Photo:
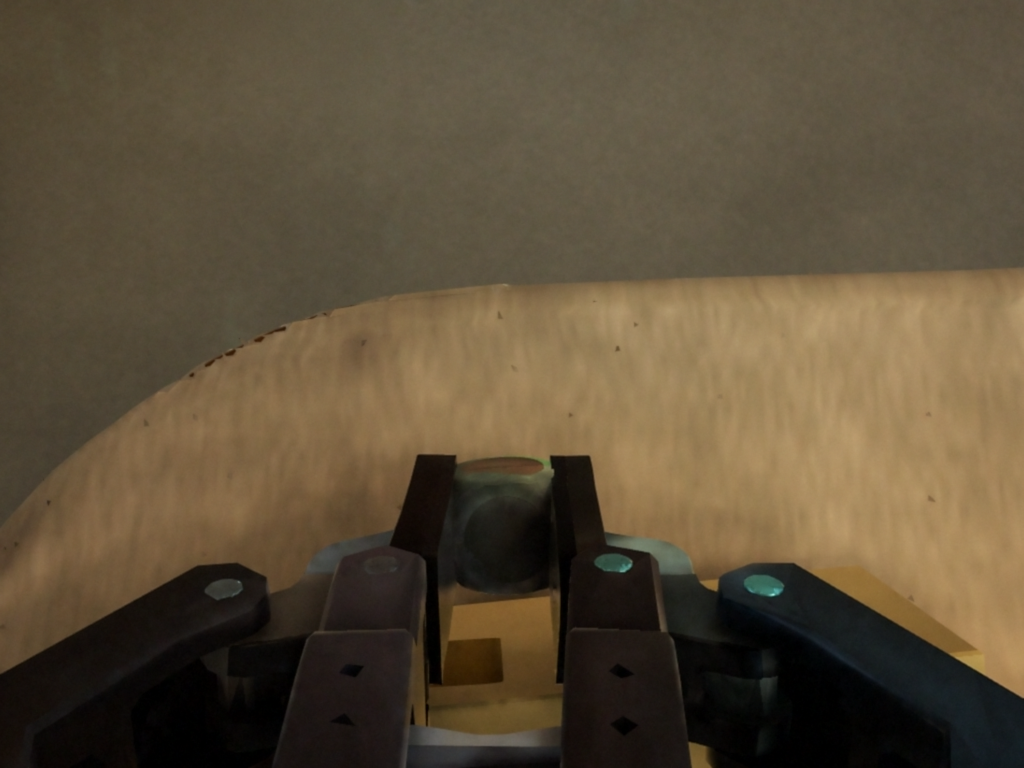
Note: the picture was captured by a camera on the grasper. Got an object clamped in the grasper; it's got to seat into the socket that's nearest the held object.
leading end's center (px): (510, 577)
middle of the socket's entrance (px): (437, 662)
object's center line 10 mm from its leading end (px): (504, 519)
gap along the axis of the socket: 14 mm
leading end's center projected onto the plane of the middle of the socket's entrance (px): (517, 659)

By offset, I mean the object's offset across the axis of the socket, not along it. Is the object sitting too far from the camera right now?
No

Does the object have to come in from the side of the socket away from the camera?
No

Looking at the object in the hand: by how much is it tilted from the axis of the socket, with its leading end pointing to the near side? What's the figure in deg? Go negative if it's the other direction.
-5

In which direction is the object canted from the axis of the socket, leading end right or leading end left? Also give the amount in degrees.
0 degrees
